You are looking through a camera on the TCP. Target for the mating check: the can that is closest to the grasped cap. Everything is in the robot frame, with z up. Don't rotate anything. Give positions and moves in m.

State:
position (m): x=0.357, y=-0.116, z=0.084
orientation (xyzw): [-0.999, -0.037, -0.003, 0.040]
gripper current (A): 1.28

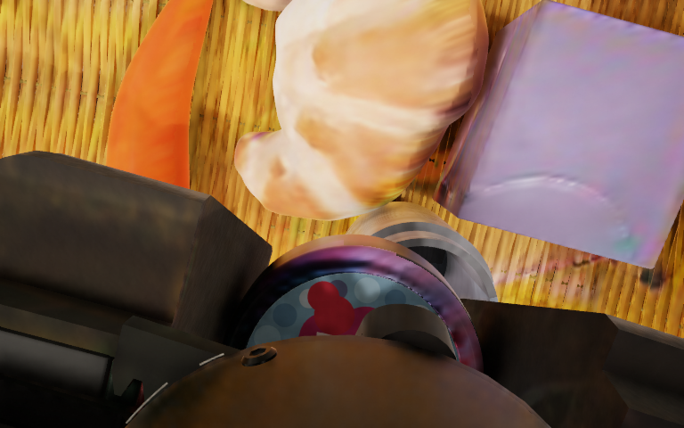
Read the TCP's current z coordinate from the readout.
0.084

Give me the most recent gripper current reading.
1.28 A
